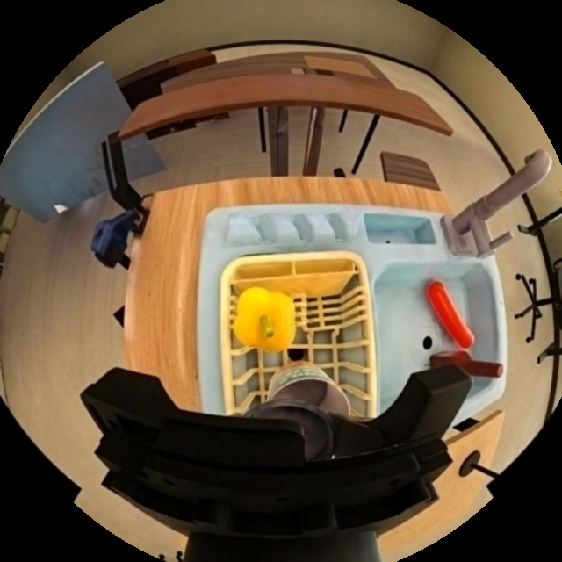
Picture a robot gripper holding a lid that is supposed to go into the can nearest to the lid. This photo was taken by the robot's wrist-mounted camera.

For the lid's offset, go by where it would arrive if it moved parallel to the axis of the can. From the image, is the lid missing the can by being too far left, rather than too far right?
Yes
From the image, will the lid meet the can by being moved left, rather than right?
No
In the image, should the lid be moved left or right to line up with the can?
Right
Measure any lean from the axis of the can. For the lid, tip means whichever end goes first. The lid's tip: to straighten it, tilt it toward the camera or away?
Away, by 5°.
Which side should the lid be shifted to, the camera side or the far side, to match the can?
The camera side, 6.2 mm.
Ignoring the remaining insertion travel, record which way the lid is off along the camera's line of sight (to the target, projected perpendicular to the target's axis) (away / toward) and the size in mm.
Away, 6.2 mm
